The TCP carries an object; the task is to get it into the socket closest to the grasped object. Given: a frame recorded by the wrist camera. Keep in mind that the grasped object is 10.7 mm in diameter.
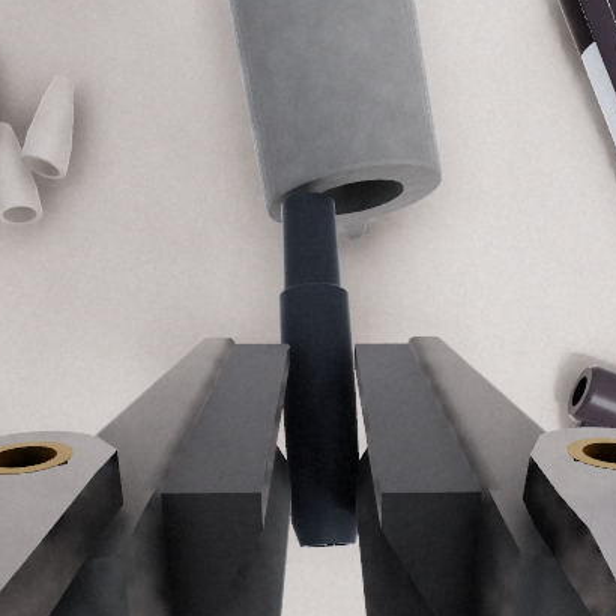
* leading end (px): (308, 205)
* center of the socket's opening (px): (354, 198)
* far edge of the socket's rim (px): (355, 212)
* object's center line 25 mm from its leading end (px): (317, 370)
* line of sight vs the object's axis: 63°
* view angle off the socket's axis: 74°
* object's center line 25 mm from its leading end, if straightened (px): (337, 373)
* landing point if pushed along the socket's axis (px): (305, 190)
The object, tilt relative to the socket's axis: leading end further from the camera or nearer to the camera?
further
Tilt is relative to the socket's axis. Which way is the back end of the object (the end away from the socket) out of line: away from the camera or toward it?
Toward it
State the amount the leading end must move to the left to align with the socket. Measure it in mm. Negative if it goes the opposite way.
-7.2
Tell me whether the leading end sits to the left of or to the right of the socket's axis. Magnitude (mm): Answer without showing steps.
left, 7.2 mm
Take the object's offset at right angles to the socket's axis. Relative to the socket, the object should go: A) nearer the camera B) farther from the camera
B
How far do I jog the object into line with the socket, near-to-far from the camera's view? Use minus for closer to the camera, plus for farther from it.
+8.7 mm
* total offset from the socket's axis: 11.3 mm
